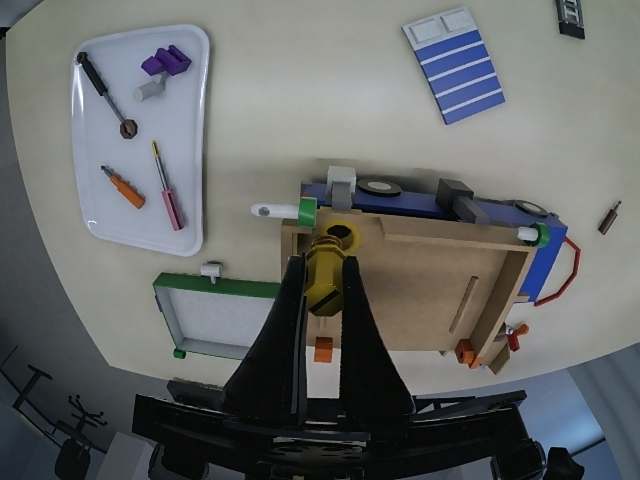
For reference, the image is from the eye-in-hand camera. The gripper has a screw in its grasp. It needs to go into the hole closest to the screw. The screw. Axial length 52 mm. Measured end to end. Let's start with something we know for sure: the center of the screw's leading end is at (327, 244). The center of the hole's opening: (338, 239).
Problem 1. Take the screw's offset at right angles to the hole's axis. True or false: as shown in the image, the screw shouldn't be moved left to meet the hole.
True
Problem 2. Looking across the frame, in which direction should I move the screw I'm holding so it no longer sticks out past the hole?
To the right.
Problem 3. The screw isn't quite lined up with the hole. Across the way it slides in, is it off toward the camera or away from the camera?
toward
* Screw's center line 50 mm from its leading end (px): (324, 298)
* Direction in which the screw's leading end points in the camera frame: [0.05, -0.47, 0.88]
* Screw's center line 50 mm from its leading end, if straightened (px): (323, 298)
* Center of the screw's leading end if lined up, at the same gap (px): (338, 250)
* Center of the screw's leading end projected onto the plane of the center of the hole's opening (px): (327, 233)
